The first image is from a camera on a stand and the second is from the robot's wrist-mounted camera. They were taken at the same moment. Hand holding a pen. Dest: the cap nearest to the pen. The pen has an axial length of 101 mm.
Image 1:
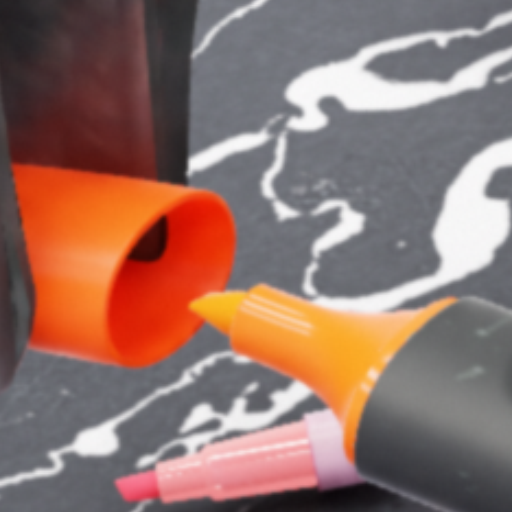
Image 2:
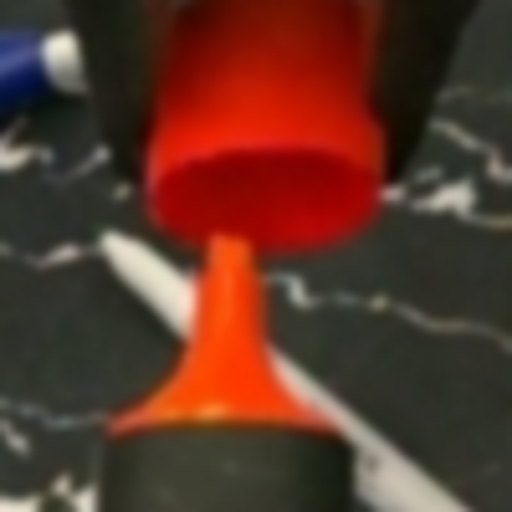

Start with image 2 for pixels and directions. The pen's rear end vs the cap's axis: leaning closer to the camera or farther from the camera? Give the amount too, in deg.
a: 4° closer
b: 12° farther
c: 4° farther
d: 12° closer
b
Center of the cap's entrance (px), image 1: [171, 278]
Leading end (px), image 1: [197, 298]
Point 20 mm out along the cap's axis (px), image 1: [331, 307]
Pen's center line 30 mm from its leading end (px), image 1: [443, 396]
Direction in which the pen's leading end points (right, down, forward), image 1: [-0.84, -0.33, 0.43]
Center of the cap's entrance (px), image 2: [264, 201]
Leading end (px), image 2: [231, 235]
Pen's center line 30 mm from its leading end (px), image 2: [224, 477]
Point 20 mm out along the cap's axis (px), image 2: [260, 331]
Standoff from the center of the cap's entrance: 6 mm
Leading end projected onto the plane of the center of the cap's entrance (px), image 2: [232, 200]
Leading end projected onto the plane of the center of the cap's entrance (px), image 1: [153, 290]

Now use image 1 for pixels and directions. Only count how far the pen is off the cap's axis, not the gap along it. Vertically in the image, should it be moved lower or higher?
Higher

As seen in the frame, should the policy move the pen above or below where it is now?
Above

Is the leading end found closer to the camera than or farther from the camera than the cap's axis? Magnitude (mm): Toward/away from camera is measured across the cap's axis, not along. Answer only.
Closer, 3 mm

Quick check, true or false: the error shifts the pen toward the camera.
True
